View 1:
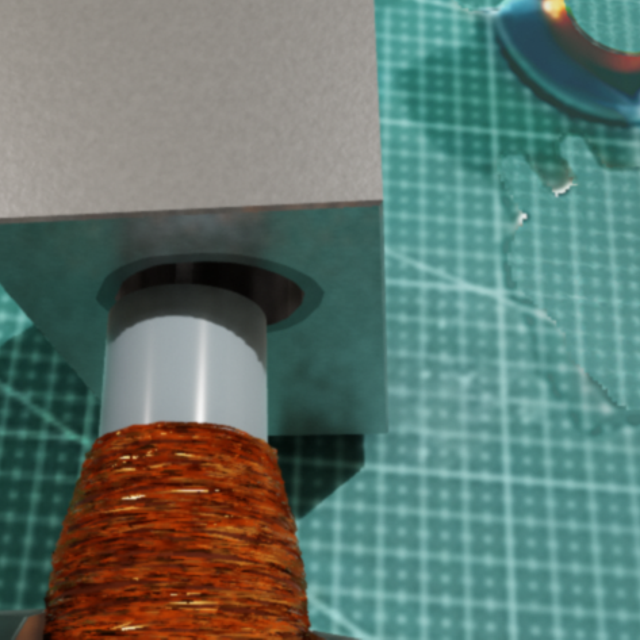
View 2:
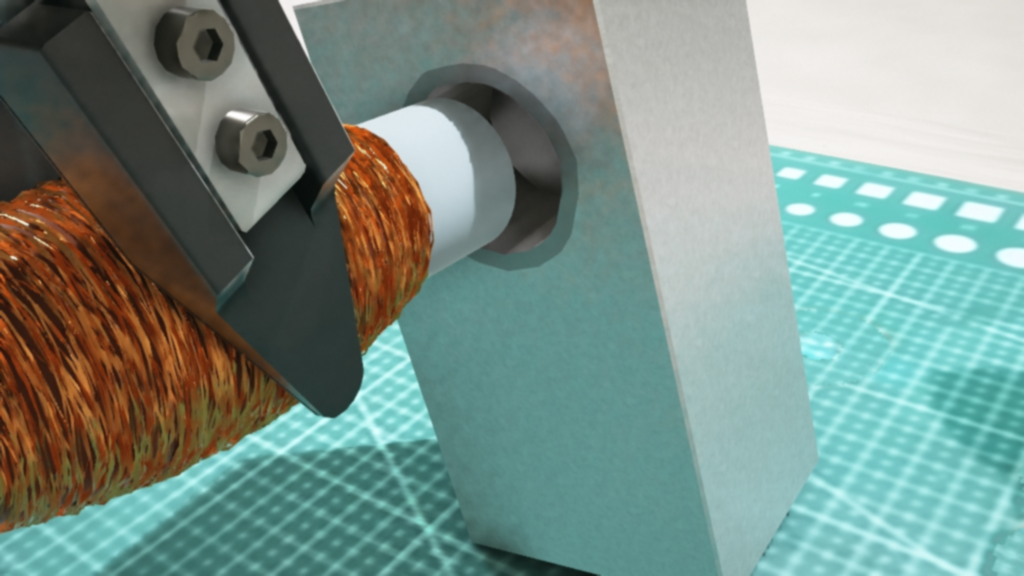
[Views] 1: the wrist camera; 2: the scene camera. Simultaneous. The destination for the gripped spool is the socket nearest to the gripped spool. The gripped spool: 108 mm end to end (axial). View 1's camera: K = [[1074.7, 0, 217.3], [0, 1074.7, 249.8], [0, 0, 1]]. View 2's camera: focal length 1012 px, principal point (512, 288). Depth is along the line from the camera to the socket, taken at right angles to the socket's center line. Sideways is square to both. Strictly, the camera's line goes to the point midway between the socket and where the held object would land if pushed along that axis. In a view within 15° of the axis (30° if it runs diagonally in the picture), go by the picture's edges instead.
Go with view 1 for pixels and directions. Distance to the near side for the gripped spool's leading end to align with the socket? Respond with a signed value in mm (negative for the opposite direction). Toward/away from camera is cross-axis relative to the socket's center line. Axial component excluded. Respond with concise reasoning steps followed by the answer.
View 1: leading end at (187, 321), socket at (209, 298)
View 2: leading end at (451, 174), socket at (484, 170)
Let g be the gap along the axis, d the offset away from view 1's camera, and s the offset to the right in view 1
s ≈ -3.4 mm
In view 1 it looks 3.7 mm out along the axis: 0.93 g + 0.37 d = 3.7
In view 2 it looks -2.2 mm across the axis (down is positive): 0.83 d + 0.56 s = -2.2
Solving: g = 4.1 mm, d = -0.4 mm
=> -0.4

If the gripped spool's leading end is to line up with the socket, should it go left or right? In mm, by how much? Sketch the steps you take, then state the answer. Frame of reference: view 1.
Leading end at (187, 321), socket at (209, 298)
Gap along the axis ≈ 4.1 mm
Pushed straight in, it lands at (188, 297)
Its miss has a component of 21.5 px left
Scale that way ≈ 6.32 px/mm
Offset = 21.5 / 6.32 = 3.4 mm
=> 3.4 mm right

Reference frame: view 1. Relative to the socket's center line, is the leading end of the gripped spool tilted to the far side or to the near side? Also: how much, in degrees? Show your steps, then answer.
If it were straight, the gripped spool would be seen about 69° from end-on
It's seen about 63° from end-on
Its back end leans 69 - 63 = 6° to the near side, so its leading end points to the far side
=> 6 deg to the far side
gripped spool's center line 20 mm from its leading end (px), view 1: (182, 443)
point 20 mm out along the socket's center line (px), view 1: (206, 422)
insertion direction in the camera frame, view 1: [0.02, -0.91, 0.41]
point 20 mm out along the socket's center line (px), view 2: (406, 221)
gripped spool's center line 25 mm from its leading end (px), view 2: (344, 224)
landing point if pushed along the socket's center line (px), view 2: (466, 165)
